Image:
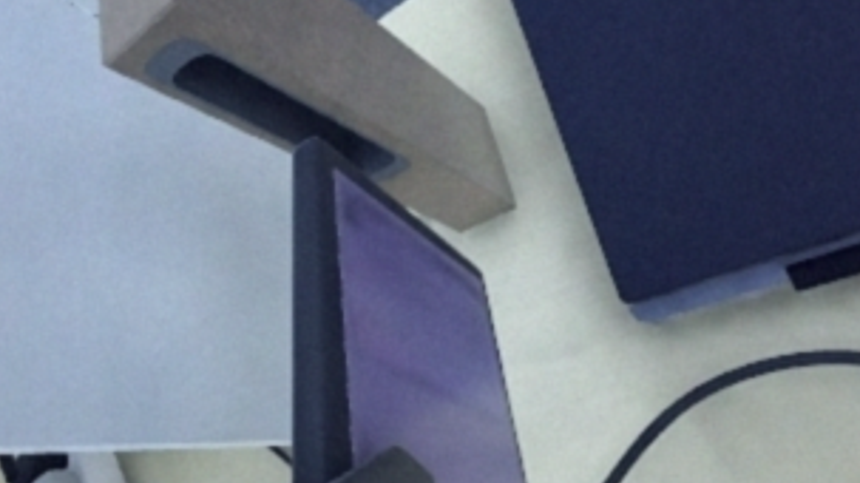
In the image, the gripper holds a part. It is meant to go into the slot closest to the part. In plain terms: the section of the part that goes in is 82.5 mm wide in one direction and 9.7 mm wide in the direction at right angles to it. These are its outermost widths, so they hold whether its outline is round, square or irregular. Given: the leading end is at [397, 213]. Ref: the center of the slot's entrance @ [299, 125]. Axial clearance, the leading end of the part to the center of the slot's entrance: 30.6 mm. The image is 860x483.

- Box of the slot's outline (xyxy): [178, 54, 393, 175]
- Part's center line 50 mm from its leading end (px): [417, 373]
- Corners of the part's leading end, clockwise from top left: [291, 145], [315, 129], [481, 267], [459, 277]
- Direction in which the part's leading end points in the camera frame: [-0.01, -0.80, 0.60]
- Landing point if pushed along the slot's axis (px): [375, 123]
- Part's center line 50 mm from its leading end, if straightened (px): [439, 386]
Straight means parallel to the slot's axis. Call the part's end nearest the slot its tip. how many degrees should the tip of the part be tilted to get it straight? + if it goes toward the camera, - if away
+15°
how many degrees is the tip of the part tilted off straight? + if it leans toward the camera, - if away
-15°
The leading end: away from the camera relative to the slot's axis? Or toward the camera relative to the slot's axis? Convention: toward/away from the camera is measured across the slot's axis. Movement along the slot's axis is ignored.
Away
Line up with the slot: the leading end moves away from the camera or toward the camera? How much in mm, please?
Toward, 8.5 mm
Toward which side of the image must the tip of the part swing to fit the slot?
Left
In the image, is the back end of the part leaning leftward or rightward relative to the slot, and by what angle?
Leftward, 6°
